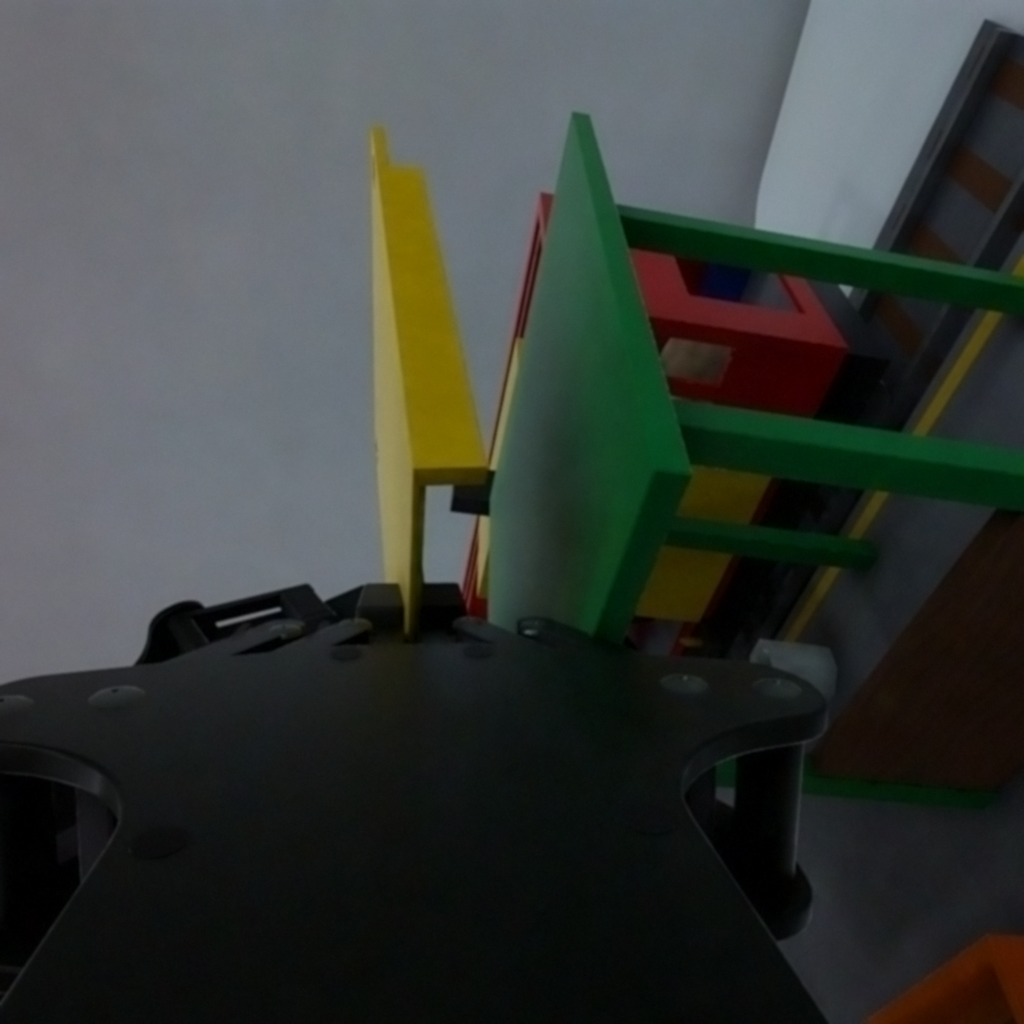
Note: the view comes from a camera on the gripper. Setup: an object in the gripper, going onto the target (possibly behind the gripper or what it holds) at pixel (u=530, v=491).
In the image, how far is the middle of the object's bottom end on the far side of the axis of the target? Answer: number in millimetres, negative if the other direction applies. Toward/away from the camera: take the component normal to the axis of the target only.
-21.8
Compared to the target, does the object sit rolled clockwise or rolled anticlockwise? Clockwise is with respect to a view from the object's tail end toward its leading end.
Clockwise
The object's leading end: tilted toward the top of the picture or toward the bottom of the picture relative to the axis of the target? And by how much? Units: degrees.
9 degrees up
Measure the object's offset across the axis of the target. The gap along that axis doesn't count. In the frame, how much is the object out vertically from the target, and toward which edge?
0.8 mm, toward the bottom edge
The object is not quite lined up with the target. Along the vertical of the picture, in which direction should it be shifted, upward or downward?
Upward
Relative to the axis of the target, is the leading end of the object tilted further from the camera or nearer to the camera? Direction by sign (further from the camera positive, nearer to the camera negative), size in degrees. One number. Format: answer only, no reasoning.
4
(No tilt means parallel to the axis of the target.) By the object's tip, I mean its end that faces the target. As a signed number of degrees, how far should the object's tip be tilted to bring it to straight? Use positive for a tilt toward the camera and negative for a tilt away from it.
+4°
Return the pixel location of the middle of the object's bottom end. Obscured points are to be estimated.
(435, 482)
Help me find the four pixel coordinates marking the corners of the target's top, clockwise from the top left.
(572, 108), (656, 468), (482, 927), (489, 498)
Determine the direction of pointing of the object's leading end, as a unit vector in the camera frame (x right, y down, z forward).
[0.98, -0.04, 0.19]
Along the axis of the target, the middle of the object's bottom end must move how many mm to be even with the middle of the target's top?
23.9 mm
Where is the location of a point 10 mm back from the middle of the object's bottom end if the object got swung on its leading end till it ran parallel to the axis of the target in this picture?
(389, 476)
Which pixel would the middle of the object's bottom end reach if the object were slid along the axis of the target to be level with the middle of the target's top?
(543, 496)
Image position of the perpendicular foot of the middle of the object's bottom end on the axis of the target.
(433, 478)
